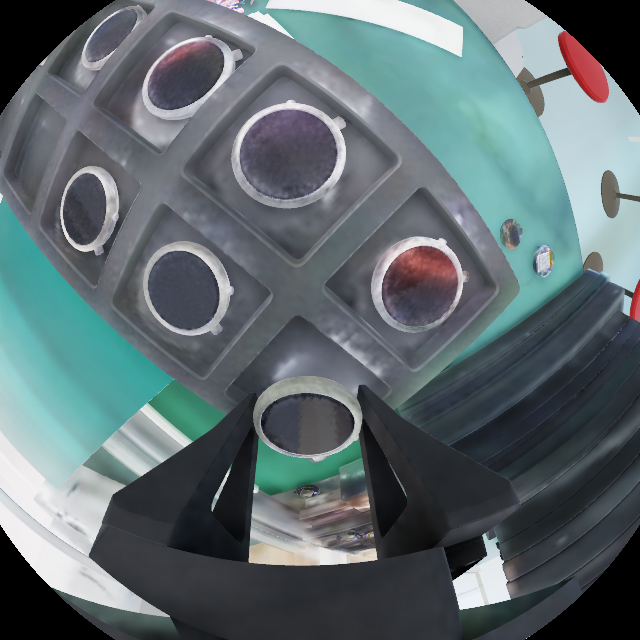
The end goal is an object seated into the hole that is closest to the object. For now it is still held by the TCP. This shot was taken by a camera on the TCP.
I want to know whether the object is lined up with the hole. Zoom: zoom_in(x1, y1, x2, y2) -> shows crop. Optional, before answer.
zoom_in(150, 230, 420, 500)
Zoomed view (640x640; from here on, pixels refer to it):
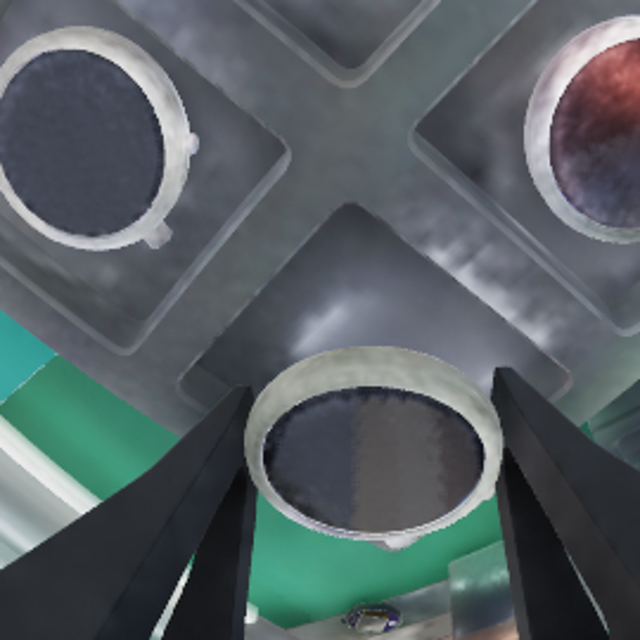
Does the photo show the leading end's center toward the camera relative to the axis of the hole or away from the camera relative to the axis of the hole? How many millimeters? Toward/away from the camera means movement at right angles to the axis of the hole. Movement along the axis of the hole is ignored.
5.1 mm toward
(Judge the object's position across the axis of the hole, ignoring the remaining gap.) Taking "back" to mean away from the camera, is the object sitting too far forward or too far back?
too far forward
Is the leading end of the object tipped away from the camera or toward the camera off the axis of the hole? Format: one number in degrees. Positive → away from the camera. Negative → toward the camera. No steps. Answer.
0
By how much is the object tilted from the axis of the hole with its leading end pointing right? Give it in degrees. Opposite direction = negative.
1
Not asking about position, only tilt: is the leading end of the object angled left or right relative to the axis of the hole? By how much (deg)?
1° right
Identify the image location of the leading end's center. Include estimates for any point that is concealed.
(373, 438)
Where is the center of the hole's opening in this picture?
(372, 391)
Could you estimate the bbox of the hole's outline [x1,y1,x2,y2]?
[168, 193, 580, 520]
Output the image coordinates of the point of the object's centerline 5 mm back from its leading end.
(373, 458)
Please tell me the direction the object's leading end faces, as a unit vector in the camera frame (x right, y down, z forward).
[-0.03, -0.41, 0.91]
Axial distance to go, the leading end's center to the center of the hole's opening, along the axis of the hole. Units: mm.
19.4 mm
